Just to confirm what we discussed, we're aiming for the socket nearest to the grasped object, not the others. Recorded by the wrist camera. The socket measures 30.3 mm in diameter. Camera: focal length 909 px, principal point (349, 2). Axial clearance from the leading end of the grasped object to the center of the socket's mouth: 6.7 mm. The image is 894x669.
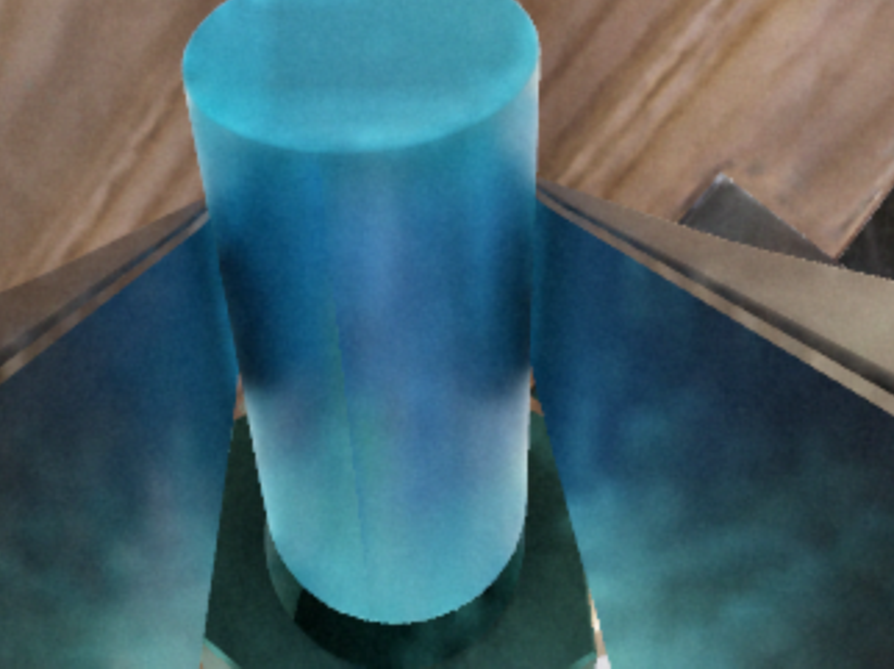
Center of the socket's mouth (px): (393, 521)
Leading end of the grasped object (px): (395, 487)
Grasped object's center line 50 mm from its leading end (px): (366, 131)
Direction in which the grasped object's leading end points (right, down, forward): [0.07, 0.88, 0.48]
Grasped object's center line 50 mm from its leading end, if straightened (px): (359, 159)

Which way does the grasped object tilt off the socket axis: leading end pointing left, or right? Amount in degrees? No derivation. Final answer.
Left, 1°

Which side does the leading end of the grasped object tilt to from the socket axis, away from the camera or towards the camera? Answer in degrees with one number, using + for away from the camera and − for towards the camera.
-4

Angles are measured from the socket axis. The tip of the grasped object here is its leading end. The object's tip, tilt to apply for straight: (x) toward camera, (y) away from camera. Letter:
y
